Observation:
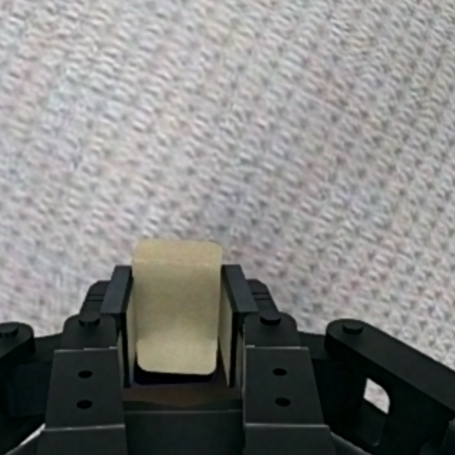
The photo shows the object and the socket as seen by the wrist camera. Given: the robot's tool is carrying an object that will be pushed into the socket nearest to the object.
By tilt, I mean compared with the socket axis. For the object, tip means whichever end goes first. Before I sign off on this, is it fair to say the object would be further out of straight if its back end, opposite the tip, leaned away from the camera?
Yes
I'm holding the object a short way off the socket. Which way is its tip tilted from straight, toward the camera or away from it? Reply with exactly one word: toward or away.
toward
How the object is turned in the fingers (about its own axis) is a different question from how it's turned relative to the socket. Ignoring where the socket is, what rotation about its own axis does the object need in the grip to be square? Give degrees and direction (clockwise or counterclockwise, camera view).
6.7° counterclockwise
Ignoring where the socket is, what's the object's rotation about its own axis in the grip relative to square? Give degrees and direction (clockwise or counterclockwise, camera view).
6.7° clockwise
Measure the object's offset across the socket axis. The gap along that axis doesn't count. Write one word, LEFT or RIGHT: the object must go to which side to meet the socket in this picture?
LEFT
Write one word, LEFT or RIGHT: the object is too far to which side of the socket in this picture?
RIGHT
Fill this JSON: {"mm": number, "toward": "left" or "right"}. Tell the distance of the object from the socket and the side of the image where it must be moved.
{"mm": 2, "toward": "left"}
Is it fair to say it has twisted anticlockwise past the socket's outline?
No
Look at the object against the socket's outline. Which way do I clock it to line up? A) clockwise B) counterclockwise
B
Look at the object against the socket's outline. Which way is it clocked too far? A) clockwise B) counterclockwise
A
